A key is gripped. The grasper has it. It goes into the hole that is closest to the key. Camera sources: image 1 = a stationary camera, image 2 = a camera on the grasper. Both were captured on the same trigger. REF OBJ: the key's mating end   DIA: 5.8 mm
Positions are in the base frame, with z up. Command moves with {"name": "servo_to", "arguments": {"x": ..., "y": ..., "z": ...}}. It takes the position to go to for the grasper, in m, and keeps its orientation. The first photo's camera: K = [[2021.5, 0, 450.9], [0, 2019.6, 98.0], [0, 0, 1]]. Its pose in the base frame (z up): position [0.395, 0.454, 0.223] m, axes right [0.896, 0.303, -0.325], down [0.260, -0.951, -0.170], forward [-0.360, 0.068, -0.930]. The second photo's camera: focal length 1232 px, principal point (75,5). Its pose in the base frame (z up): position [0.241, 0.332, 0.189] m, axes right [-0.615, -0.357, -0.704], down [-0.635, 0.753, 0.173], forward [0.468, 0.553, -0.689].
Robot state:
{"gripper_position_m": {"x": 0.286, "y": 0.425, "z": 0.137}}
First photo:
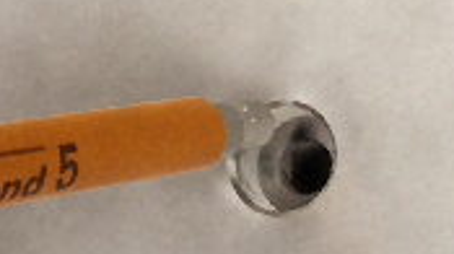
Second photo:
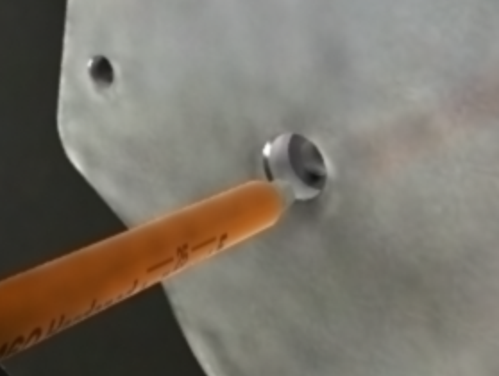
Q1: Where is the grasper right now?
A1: {"x": 0.286, "y": 0.425, "z": 0.137}
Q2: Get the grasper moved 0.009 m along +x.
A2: {"name": "servo_to", "arguments": {"x": 0.295, "y": 0.425, "z": 0.137}}
